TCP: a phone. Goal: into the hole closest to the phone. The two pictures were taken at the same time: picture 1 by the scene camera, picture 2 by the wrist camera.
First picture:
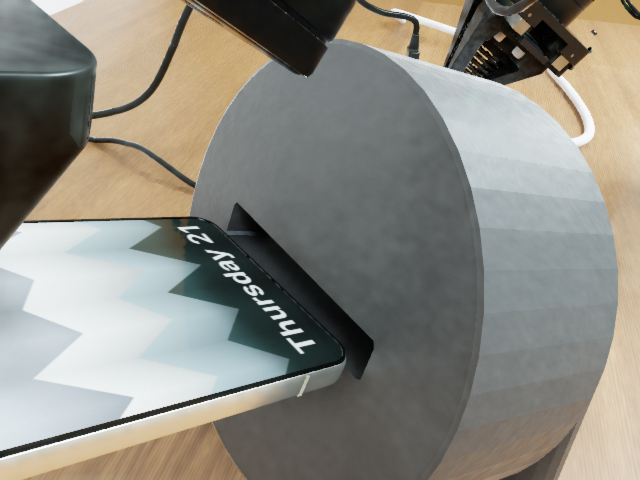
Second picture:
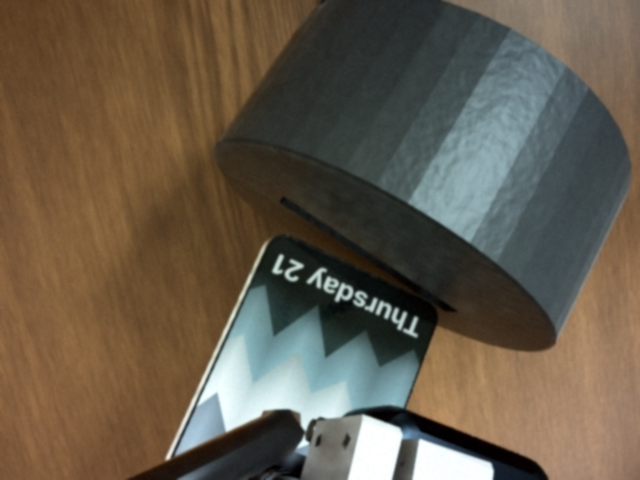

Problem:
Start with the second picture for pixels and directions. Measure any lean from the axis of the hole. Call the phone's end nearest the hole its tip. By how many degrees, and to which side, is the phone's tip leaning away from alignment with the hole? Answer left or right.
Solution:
8 degrees, left
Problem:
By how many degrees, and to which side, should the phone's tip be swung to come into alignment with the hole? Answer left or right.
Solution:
8 degrees, right
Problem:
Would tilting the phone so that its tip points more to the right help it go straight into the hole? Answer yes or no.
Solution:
yes
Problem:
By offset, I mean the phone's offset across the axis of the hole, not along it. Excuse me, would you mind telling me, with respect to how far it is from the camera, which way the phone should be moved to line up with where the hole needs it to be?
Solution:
Nearer the camera
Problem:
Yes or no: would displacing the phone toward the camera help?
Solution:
Yes
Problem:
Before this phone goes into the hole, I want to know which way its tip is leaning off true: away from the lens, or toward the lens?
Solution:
Toward the lens
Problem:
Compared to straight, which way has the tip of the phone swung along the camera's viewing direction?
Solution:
Toward the camera
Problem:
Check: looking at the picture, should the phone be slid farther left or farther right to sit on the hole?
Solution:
Farther right
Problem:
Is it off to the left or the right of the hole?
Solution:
left
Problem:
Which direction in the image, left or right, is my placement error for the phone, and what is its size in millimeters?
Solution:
Left, 0.6 mm
